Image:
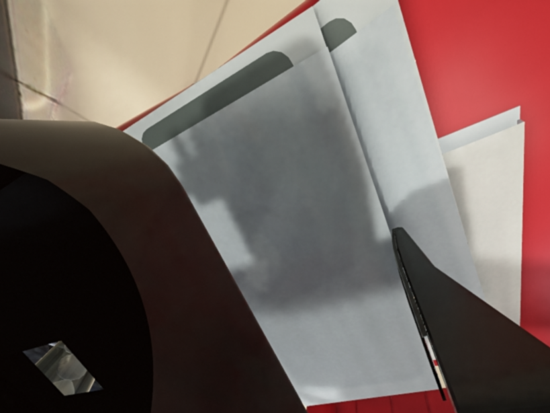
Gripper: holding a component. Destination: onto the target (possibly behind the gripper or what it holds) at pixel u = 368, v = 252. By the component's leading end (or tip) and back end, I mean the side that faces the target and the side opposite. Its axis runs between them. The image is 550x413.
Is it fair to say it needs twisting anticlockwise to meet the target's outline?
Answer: Yes
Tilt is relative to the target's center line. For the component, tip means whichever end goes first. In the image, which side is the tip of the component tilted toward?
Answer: Right
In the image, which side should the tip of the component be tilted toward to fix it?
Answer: Left
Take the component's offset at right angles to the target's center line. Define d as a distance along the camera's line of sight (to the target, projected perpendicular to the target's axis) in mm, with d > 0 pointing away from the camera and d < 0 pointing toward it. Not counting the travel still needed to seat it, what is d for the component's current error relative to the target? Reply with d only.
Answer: 3.4
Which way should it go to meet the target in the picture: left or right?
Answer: Right
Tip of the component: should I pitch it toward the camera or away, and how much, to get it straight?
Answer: Toward, 9°
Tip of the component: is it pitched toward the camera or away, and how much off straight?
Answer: Away, 9°
